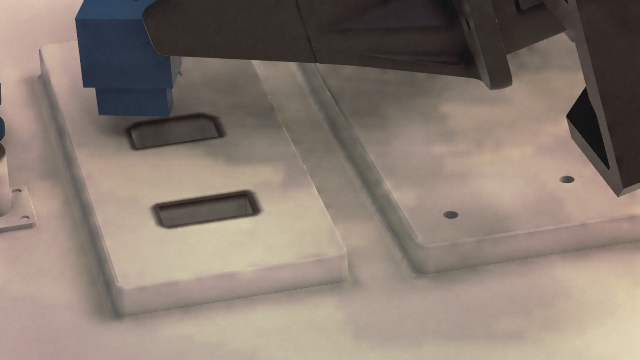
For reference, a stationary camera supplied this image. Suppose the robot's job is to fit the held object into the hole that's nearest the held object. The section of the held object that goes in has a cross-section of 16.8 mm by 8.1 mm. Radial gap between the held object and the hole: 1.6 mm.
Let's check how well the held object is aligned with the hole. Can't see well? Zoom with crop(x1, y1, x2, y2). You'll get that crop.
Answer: crop(60, 0, 330, 270)
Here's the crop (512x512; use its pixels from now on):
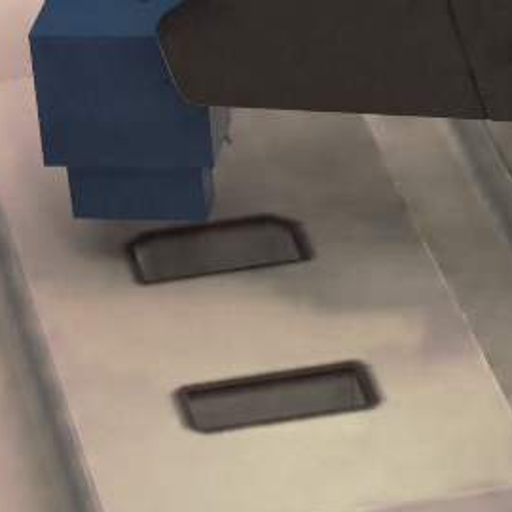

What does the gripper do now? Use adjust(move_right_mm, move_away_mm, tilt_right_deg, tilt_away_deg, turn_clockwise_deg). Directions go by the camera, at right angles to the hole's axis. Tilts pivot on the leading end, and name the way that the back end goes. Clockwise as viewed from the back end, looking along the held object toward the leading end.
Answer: adjust(8.2, 1.2, 2, 0, -21)

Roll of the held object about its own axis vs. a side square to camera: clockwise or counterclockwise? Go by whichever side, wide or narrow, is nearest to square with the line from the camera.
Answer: clockwise

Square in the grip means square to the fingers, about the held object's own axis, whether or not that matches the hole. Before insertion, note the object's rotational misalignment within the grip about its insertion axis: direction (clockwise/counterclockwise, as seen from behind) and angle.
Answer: Clockwise, 21.7°
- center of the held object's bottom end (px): [146, 204]
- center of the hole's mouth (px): [215, 247]
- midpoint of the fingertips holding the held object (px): [160, 48]
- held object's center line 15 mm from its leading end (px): [134, 95]
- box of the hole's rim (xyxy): [135, 217, 300, 279]
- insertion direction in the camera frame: [0.02, 0.86, 0.51]
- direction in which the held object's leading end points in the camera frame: [0.05, 0.86, 0.51]
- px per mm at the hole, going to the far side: 3.9
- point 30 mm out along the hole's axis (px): [202, 28]
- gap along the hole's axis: 7.2 mm
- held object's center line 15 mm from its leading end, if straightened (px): [138, 95]
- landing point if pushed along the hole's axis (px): [150, 256]
